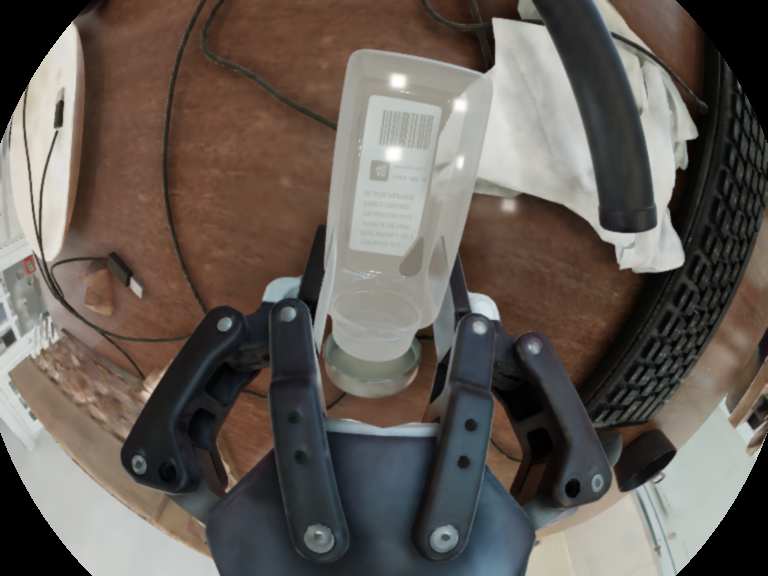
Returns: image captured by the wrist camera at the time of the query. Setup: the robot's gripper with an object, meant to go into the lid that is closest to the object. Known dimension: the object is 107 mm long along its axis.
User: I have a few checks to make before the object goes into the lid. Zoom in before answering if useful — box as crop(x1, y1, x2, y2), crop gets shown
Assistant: crop(220, 70, 690, 540)
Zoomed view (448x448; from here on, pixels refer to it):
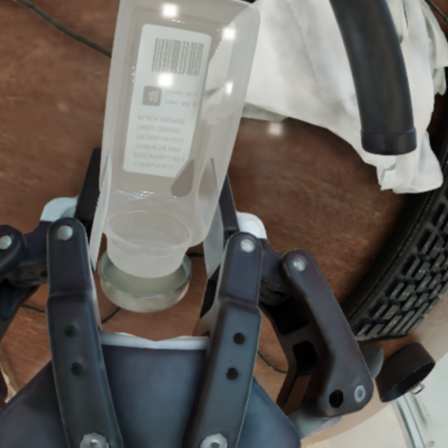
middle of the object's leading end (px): (145, 251)
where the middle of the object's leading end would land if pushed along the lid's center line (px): (145, 261)
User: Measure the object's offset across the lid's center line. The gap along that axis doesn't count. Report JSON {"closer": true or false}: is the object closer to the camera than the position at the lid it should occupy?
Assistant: {"closer": false}
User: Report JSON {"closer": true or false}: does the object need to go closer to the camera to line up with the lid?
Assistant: {"closer": true}
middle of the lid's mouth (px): (145, 264)
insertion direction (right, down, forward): [-0.06, 0.90, 0.44]
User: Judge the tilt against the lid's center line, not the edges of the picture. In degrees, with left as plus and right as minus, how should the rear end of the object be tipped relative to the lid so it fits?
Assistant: +5°
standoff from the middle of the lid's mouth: 6 mm
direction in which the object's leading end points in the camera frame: [-0.15, 0.86, 0.49]
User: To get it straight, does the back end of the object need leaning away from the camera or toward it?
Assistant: Away from the camera
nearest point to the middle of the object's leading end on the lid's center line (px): (145, 254)
